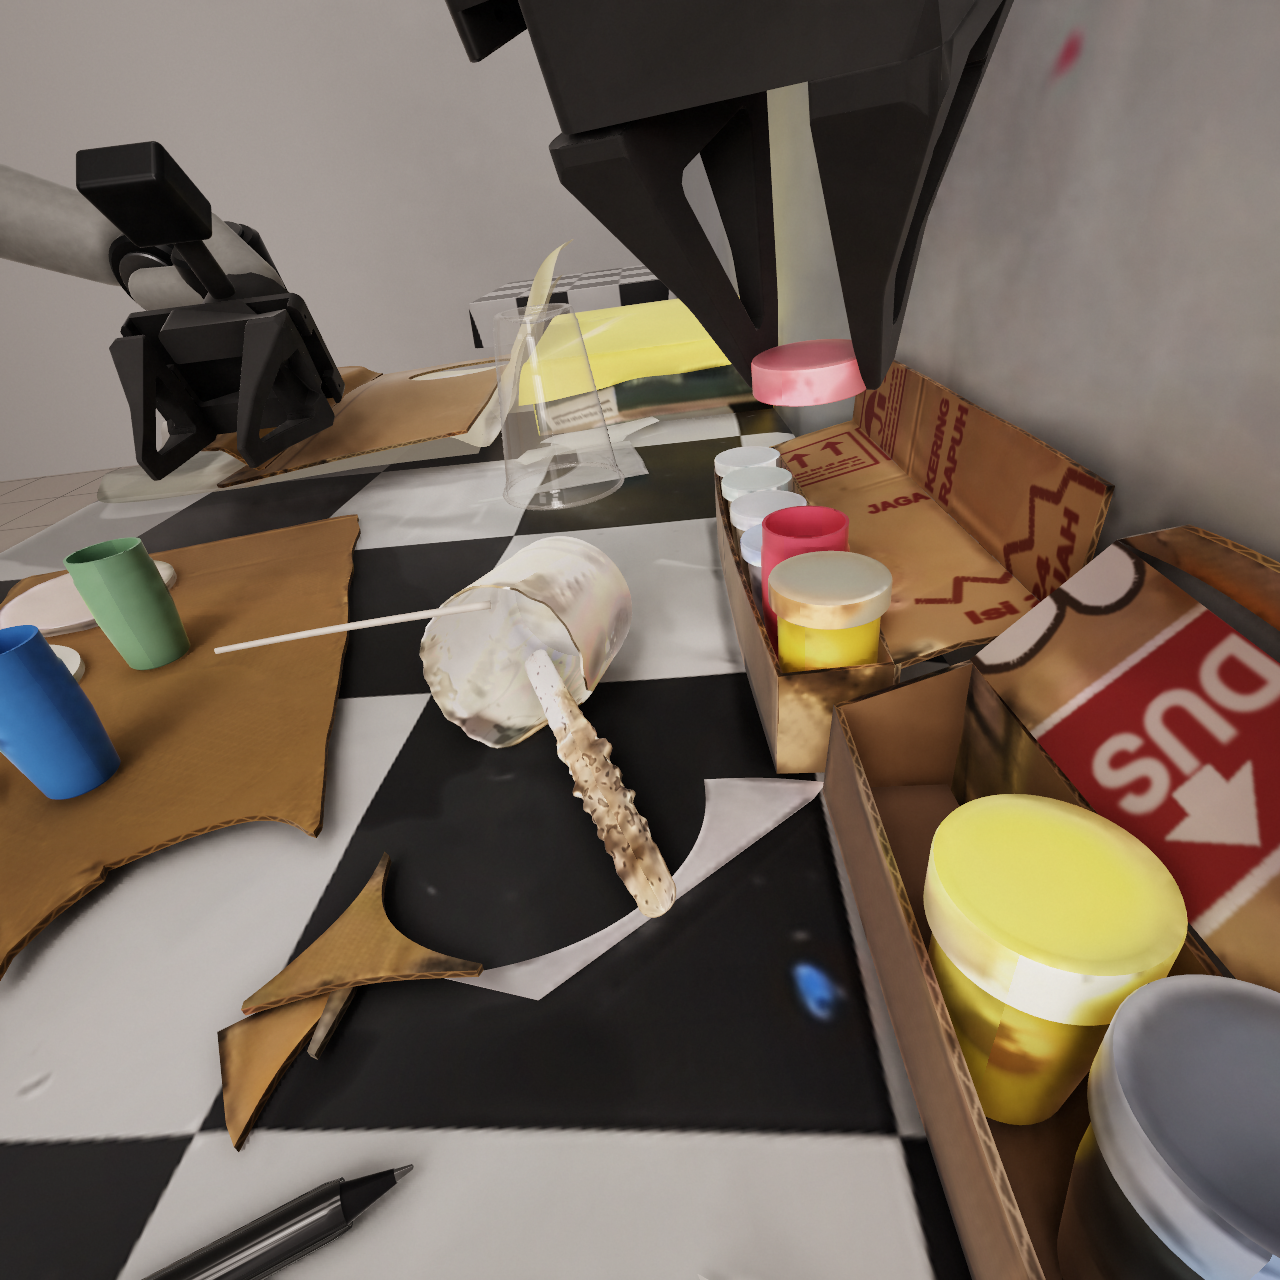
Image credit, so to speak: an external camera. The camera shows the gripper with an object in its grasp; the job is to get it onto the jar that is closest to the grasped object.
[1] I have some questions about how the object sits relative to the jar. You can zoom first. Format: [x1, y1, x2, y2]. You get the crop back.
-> [620, 290, 920, 590]
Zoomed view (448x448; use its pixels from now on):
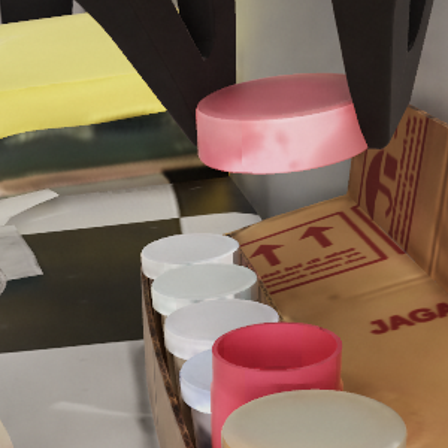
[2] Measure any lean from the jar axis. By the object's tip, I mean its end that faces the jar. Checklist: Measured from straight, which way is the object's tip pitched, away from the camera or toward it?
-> The tip is pitched 3° away from the camera.
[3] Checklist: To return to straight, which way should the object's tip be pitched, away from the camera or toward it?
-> The tip should be pitched 3° toward the camera.
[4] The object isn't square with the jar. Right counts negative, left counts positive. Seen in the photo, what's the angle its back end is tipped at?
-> 2°
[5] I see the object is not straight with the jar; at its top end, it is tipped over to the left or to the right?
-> It is tipped to the left.
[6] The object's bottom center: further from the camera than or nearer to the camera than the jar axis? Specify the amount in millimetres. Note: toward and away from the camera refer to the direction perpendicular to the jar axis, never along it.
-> 2 mm further
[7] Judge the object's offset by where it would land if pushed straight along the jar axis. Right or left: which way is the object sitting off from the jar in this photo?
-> right
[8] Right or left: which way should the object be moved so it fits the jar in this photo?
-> left
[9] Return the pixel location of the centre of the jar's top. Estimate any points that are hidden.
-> (276,345)
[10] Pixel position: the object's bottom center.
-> (284,146)
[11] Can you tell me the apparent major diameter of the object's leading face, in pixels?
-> 176
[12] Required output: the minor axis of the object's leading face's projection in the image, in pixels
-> 49
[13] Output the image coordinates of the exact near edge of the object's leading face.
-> (284,173)
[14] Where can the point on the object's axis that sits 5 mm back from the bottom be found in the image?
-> (284,117)
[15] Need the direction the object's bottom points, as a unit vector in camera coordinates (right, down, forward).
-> [0.15, 0.81, 0.56]
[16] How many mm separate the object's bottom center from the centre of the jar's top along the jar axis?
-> 37 mm
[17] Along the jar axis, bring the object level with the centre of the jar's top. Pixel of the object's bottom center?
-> (281,341)
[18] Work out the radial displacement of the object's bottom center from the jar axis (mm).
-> 2
